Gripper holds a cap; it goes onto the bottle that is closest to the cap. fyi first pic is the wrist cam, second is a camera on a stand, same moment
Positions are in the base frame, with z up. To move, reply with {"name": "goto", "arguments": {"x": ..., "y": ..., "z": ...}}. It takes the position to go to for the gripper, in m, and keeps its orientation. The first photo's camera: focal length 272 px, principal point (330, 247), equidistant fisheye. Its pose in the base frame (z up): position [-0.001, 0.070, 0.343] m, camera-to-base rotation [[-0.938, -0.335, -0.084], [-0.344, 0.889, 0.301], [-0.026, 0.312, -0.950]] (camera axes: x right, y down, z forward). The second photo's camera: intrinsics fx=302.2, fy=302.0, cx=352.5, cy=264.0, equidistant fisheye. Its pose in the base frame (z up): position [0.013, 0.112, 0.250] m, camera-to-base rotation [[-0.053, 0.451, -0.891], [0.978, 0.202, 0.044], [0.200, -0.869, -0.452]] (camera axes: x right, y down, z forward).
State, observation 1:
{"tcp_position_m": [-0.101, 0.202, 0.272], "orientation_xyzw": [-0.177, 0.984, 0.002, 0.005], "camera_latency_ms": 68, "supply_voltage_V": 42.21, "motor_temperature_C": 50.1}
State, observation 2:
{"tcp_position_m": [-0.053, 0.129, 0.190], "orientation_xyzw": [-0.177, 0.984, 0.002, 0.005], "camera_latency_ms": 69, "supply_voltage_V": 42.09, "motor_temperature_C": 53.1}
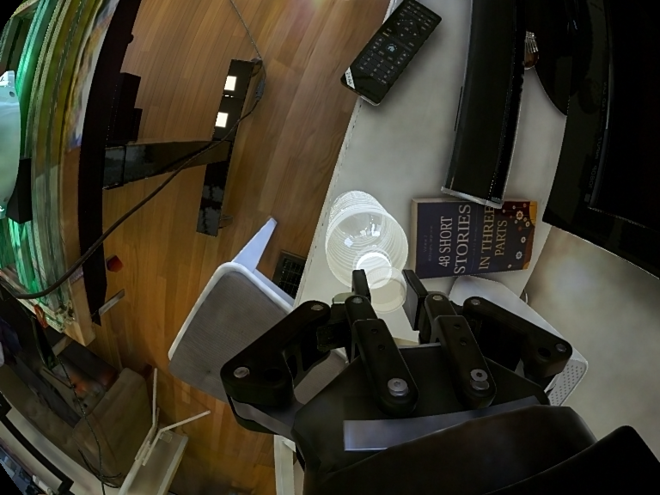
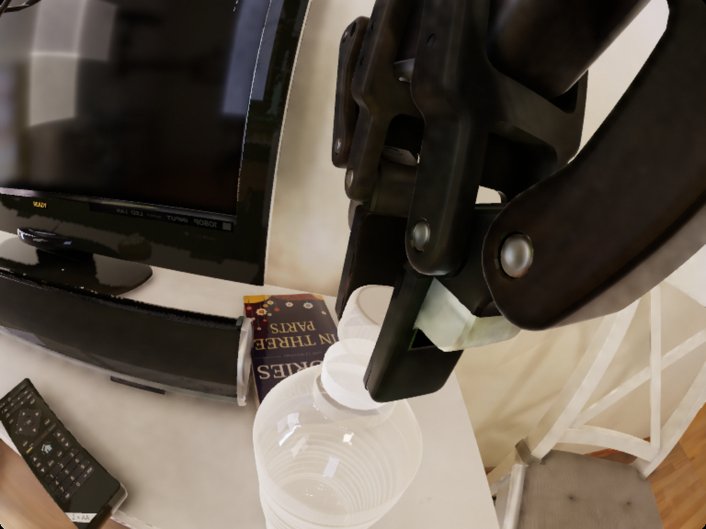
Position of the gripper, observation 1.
[-0.101, 0.202, 0.272]

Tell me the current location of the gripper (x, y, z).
[-0.053, 0.129, 0.190]

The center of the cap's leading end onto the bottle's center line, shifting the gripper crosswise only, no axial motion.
{"name": "goto", "arguments": {"x": -0.046, "y": 0.124, "z": 0.190}}
